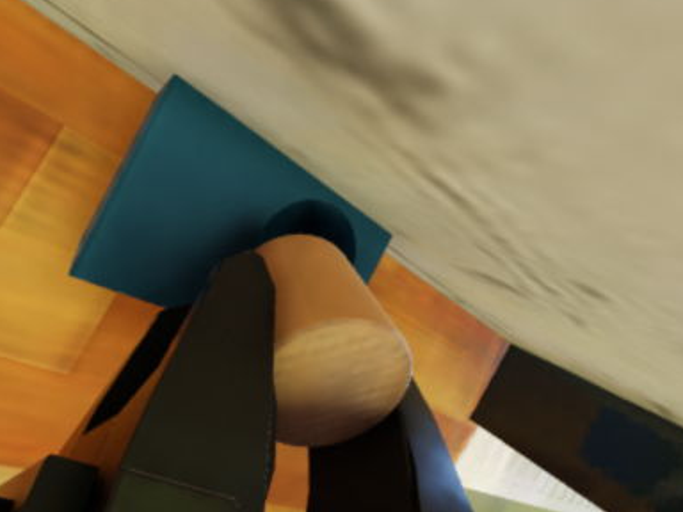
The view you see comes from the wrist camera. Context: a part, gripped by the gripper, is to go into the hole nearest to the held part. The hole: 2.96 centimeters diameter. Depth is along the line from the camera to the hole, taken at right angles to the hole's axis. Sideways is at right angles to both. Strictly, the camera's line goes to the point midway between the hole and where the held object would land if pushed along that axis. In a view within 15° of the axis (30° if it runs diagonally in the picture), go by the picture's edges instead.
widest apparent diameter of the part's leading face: 123 px
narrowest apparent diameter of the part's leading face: 99 px
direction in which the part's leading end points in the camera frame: [-0.18, -0.42, 0.89]
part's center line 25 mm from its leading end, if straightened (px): (357, 339)
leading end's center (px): (292, 288)
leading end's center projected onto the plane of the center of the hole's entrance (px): (282, 280)
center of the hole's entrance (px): (307, 257)

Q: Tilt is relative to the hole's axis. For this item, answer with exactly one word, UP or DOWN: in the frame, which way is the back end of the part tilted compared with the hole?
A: DOWN

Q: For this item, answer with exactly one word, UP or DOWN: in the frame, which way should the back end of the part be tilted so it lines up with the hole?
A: UP

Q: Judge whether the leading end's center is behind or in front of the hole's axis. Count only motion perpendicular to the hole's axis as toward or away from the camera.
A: in front

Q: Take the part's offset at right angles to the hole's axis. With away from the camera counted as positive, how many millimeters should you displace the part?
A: 2.5 mm
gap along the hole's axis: 5.4 mm
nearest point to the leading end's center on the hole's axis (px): (318, 263)
